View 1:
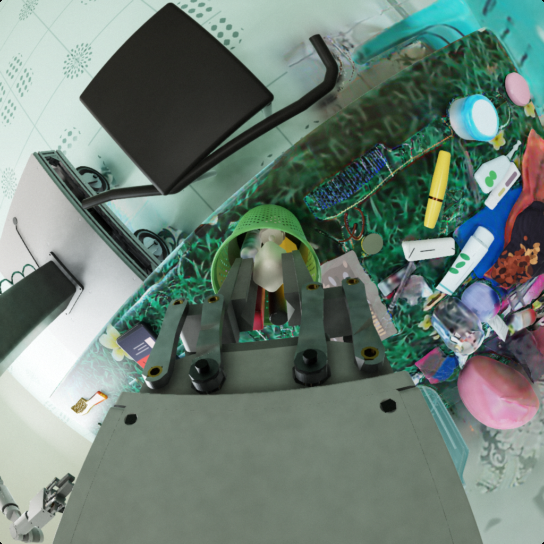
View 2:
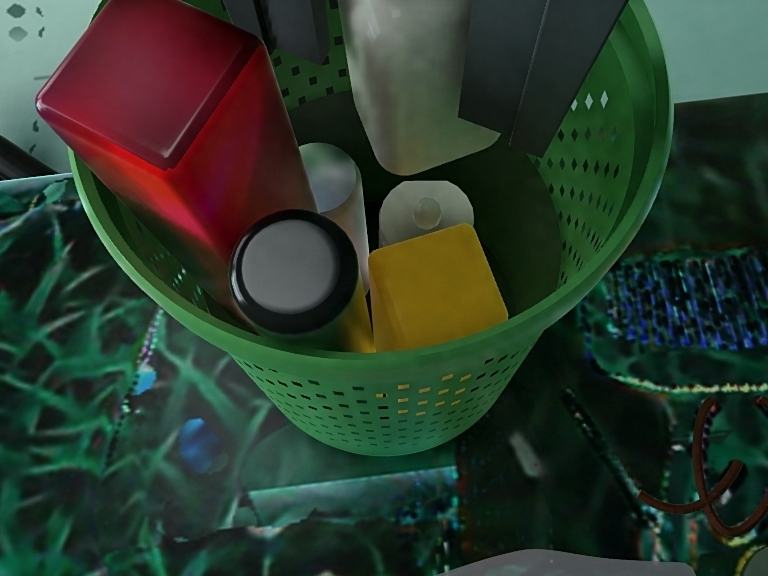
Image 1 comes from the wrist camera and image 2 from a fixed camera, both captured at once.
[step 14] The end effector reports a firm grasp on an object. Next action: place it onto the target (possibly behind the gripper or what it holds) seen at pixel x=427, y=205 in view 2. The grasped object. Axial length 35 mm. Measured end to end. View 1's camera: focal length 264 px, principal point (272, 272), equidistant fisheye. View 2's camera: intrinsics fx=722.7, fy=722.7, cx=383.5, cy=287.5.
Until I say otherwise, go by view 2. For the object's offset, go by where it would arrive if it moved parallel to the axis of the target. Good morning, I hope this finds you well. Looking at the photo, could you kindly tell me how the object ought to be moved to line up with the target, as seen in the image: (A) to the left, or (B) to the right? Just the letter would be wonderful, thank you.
B
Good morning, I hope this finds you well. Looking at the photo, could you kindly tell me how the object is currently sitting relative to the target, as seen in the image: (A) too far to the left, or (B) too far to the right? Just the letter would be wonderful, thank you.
A
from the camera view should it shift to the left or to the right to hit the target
to the right
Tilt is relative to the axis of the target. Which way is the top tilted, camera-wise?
Toward the camera.
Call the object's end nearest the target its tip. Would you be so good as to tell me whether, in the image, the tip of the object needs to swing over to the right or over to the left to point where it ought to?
It needs to swing 2° over to the left.
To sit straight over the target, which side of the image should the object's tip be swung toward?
Left
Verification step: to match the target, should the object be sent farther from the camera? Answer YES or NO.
YES
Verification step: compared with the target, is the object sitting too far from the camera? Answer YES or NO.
NO
